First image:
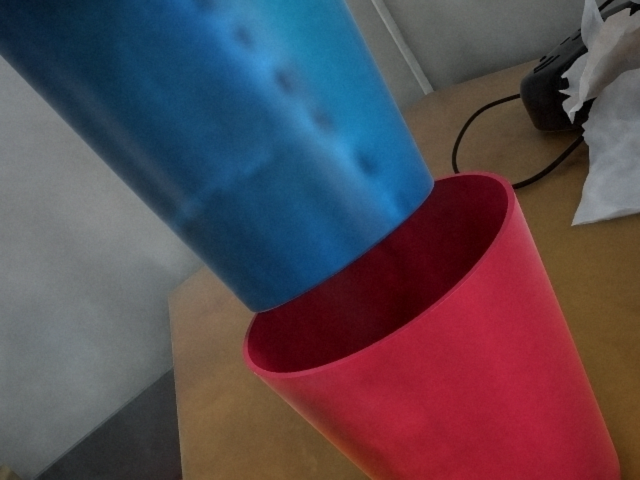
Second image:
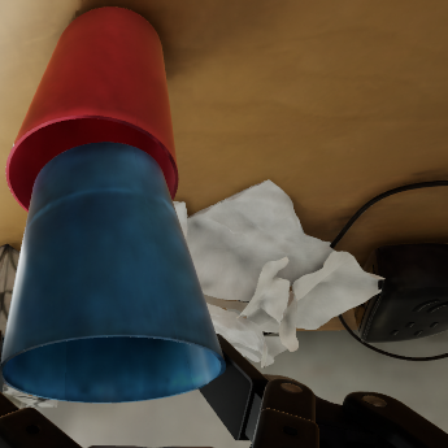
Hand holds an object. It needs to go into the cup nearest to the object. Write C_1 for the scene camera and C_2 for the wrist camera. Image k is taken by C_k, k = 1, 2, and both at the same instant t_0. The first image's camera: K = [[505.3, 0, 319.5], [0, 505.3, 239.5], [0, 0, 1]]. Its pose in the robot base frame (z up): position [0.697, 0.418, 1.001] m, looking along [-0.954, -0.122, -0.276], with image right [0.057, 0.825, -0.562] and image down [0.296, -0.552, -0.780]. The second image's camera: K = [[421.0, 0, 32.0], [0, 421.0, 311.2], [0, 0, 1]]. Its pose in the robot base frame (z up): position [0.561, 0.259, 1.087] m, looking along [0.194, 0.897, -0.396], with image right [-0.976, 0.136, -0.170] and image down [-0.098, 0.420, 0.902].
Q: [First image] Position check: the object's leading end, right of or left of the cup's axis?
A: Left
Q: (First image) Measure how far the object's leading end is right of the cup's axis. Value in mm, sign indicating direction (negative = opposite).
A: -2.8
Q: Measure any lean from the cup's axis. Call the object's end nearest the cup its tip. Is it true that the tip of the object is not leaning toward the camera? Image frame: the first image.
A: No
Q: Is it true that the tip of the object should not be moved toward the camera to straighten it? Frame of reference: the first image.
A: Yes
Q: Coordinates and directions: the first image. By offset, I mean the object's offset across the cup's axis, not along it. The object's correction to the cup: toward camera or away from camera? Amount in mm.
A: Toward camera, 4.6 mm.
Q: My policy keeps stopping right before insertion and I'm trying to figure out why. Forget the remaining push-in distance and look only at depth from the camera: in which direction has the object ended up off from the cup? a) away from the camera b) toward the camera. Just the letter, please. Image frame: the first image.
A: a
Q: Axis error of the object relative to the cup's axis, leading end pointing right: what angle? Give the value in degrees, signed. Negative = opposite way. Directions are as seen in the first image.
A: 0
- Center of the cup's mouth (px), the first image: (366, 261)
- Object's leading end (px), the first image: (340, 244)
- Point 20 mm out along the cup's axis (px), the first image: (321, 198)
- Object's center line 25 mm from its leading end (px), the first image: (283, 164)
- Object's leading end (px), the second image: (97, 192)
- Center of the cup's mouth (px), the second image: (89, 186)
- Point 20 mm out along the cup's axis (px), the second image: (83, 222)
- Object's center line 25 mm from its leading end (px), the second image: (99, 239)
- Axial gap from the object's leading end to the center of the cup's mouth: 6.2 mm
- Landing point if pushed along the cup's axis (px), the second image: (98, 181)
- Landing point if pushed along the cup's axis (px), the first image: (353, 263)
